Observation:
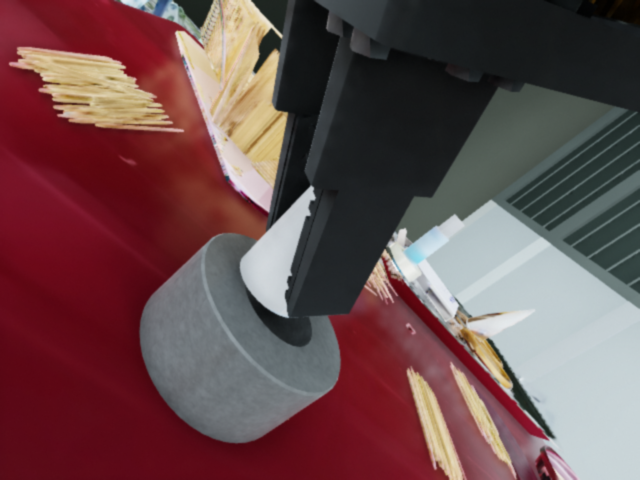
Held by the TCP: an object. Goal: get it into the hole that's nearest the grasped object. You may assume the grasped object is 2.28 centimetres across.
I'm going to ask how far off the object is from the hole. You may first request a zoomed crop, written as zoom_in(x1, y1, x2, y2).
zoom_in(160, 200, 380, 420)
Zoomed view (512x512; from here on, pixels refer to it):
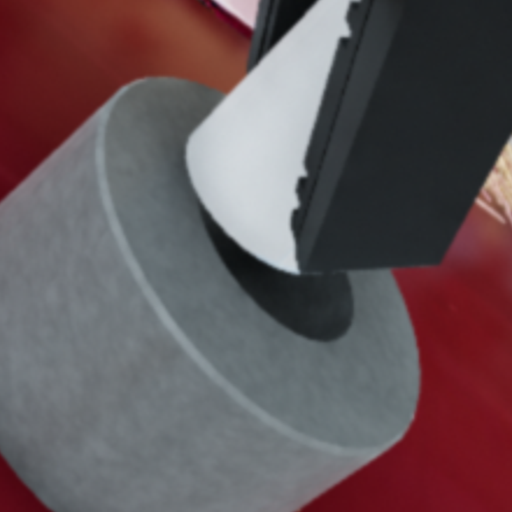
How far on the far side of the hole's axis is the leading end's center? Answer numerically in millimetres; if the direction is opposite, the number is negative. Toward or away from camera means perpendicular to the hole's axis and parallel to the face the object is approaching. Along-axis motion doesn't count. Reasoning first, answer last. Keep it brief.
Leading end at x=263, y=195, hole at x=279, y=243
Gap along the axis ≈ 1.6 mm
Pushed straight in, it lands at x=254, y=202
Its miss has a component of 6.2 px to the far side
Scale that way ≈ 3.85 px/mm
Offset = 6.2 / 3.85 = 1.6 mm
Final answer: 1.6
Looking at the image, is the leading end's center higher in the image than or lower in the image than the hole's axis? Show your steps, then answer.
Leading end at x=263, y=195, hole at x=279, y=243
Gap along the axis ≈ 1.6 mm
Pushed straight in, it lands at x=254, y=202
Its miss has a component of 47.2 px toward the top of the picture
Scale that way ≈ 8.34 px/mm
Offset = 47.2 / 8.34 = 5.7 mm
Final answer: Higher
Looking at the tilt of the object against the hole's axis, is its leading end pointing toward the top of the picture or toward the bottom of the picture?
Down
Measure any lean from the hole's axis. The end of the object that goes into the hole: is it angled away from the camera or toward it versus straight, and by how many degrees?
Away from the camera, 5°
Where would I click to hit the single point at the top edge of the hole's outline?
x=210, y=157
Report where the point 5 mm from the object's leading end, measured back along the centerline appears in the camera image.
x=289, y=168
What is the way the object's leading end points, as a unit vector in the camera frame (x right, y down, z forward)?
[-0.66, 0.66, 0.34]
